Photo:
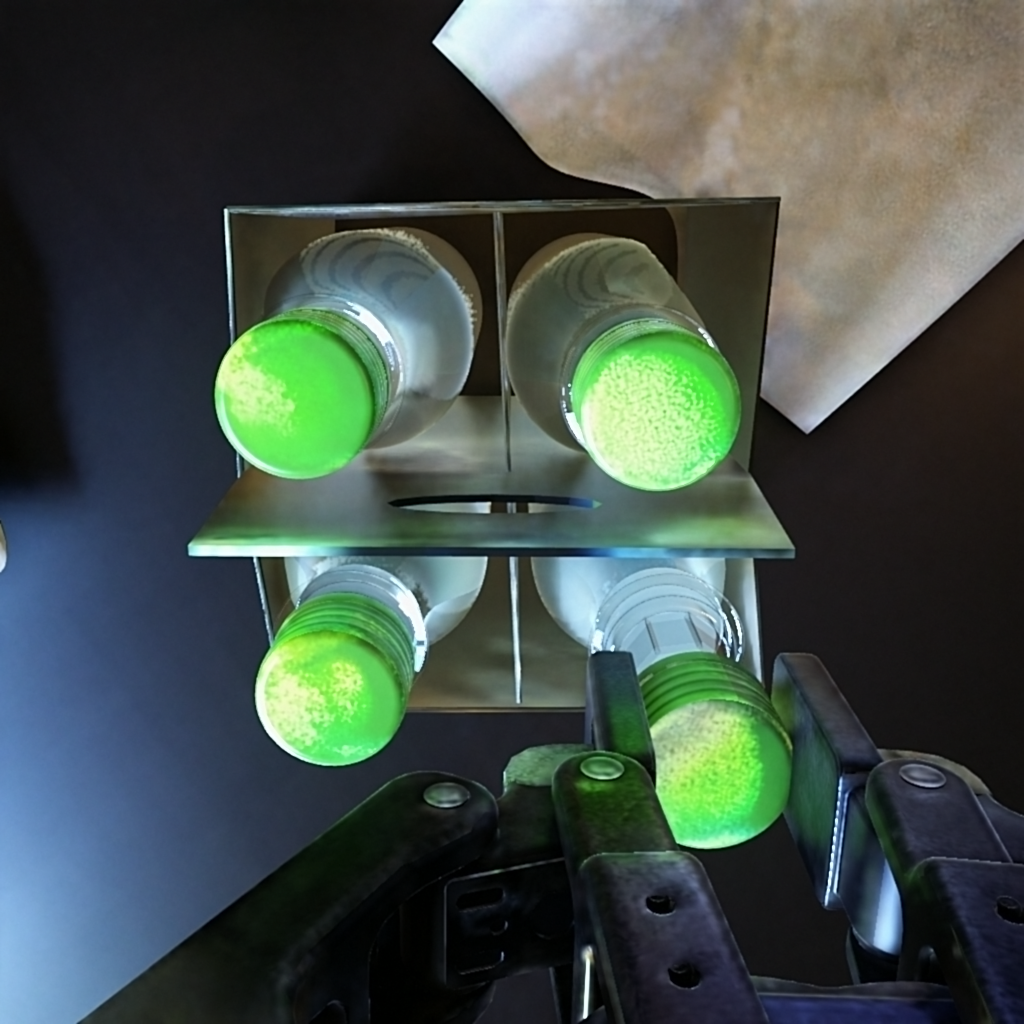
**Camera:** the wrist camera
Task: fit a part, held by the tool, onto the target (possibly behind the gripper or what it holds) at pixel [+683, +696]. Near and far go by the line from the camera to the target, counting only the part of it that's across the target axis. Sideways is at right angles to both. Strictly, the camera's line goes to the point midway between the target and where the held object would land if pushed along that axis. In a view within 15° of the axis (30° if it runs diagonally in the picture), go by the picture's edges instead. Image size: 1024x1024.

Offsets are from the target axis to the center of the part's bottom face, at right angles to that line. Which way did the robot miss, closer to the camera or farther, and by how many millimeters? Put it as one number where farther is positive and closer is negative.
+2.0 mm
